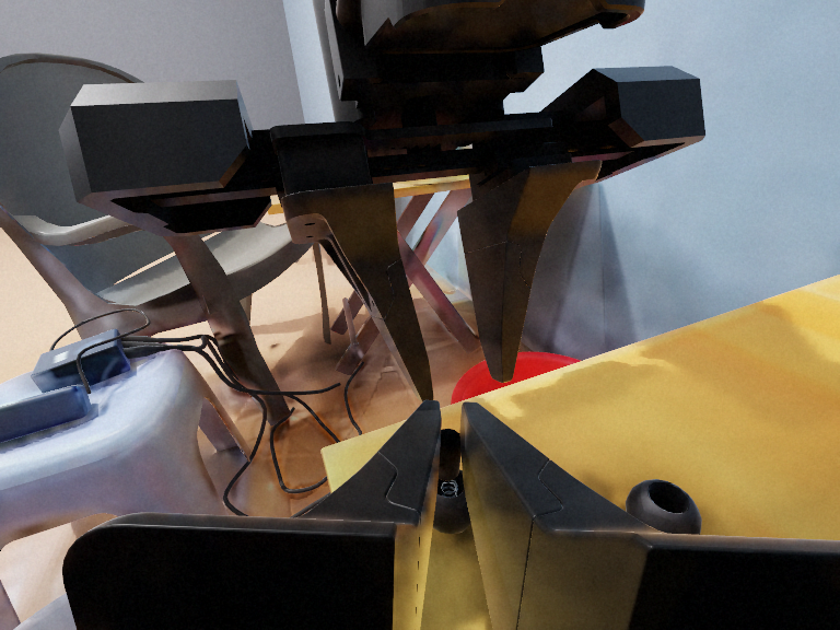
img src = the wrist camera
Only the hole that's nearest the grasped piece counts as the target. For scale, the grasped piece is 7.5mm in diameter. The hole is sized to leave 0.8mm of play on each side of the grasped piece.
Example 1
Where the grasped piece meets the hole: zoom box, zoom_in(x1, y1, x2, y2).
zoom_in(390, 410, 500, 520)
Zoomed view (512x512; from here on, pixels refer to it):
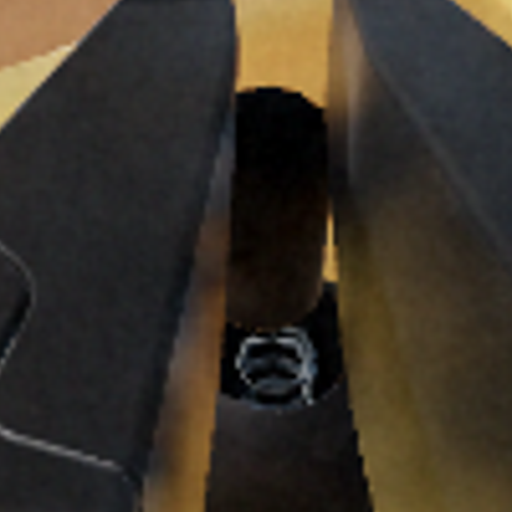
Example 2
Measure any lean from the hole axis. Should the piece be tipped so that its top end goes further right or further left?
left
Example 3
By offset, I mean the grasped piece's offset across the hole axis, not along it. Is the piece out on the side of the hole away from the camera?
Yes
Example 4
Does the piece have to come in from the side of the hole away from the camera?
Yes
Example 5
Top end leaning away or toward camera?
away
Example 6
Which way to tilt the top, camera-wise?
Toward the camera.
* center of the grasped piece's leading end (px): (259, 284)
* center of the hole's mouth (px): (275, 339)
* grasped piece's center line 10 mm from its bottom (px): (270, 160)
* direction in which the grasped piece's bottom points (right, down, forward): [-0.04, 0.91, 0.42]
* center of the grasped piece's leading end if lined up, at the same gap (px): (274, 309)
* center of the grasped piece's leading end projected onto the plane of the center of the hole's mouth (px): (260, 314)
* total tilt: 6.5°
